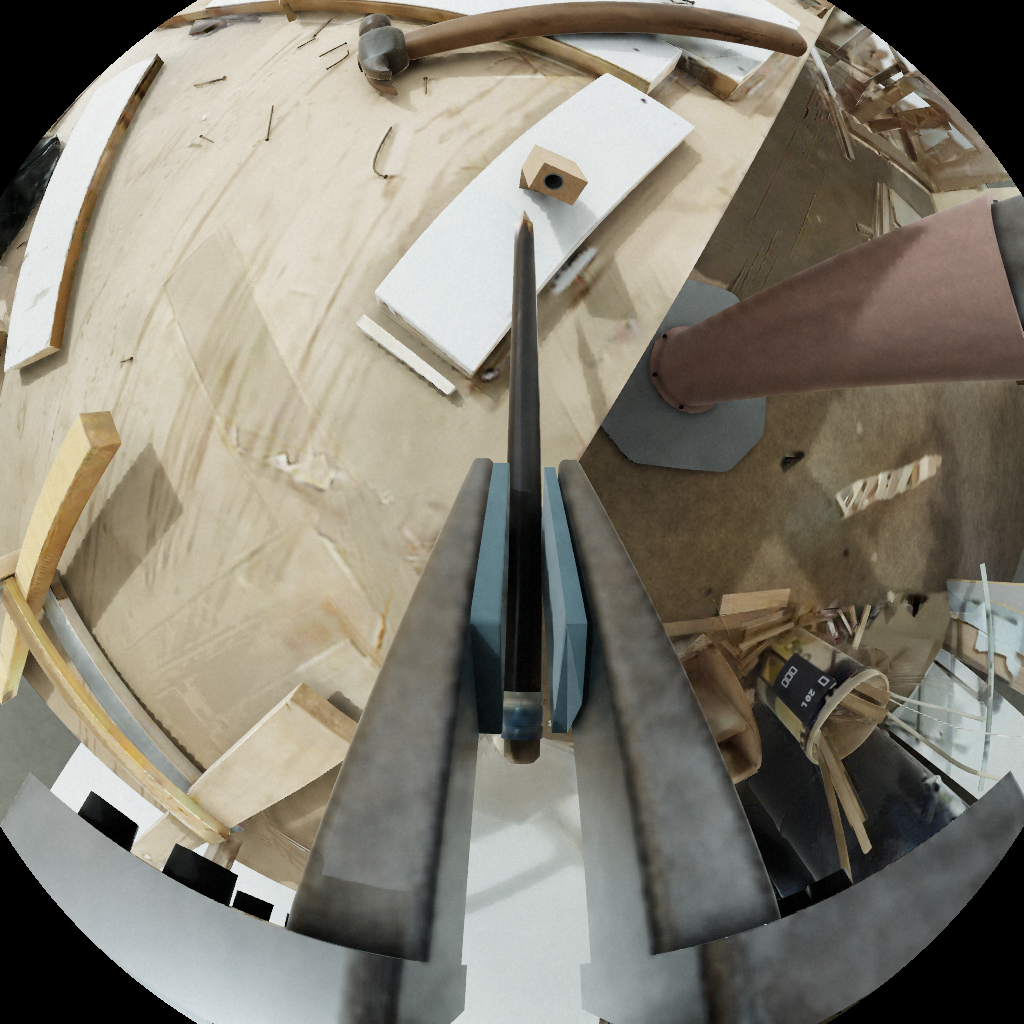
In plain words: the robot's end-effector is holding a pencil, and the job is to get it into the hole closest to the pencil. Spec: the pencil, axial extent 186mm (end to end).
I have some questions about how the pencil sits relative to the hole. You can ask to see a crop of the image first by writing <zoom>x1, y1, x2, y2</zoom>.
<zoom>460, 140, 590, 270</zoom>
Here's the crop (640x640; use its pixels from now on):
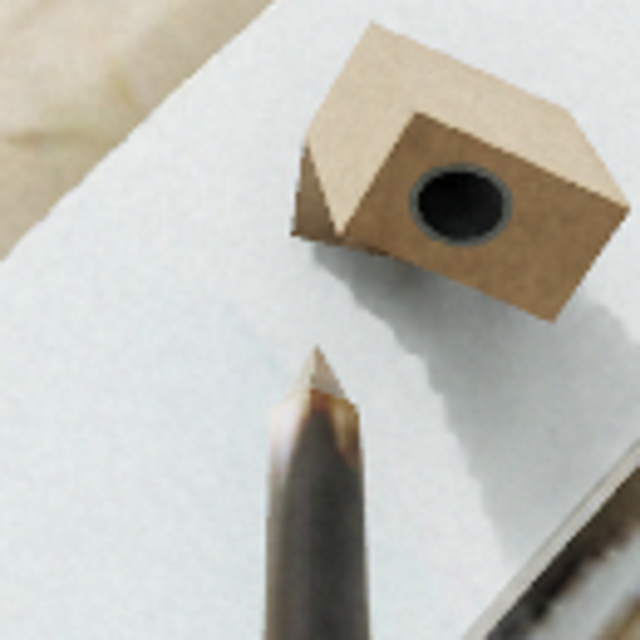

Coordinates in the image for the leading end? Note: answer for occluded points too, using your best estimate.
[316, 349]

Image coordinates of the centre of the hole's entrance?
[460, 205]

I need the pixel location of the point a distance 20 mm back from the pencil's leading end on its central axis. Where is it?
[316, 452]

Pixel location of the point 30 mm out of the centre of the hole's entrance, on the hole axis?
[526, 348]

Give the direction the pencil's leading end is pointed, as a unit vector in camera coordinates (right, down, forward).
[0.02, -0.92, 0.39]

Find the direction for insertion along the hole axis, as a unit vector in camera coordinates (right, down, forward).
[-0.08, -0.92, 0.39]

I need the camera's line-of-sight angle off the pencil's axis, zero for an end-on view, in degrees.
25

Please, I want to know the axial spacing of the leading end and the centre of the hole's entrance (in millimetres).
1

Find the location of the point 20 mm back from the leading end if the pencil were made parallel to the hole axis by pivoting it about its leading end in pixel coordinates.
[343, 451]

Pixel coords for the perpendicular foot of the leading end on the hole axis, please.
[462, 210]

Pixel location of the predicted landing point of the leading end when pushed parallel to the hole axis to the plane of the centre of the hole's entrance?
[315, 344]

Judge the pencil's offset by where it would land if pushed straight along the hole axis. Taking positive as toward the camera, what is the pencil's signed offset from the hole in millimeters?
-9 mm

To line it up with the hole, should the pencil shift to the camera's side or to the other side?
the camera's side

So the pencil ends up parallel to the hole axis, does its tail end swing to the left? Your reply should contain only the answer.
no

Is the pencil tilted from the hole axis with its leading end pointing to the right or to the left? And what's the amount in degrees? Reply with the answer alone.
6° right
